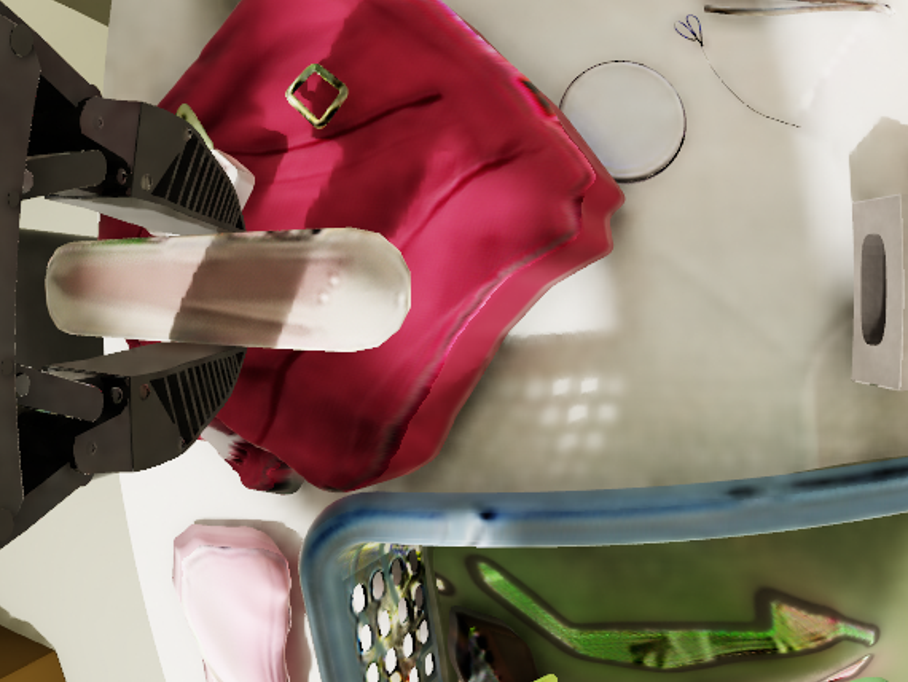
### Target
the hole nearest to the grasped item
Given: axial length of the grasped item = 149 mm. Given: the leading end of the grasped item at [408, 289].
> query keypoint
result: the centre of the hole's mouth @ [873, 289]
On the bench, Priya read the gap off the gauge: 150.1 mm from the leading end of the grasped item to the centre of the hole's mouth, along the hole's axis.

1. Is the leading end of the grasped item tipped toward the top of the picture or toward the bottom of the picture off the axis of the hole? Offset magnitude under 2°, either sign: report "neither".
neither
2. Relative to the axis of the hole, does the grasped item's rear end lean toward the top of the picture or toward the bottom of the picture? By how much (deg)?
0°
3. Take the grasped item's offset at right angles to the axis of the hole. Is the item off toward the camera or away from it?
away
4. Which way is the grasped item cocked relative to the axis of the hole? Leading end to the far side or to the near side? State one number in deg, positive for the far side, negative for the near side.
-20
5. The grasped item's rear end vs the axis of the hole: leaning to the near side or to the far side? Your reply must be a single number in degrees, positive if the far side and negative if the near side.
20
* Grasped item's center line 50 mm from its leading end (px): [250, 289]
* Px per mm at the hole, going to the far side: 1.9
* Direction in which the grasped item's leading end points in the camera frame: [0.97, 0.00, -0.25]
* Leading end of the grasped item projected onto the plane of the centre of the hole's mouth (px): [869, 288]
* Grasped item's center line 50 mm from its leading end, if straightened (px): [224, 290]
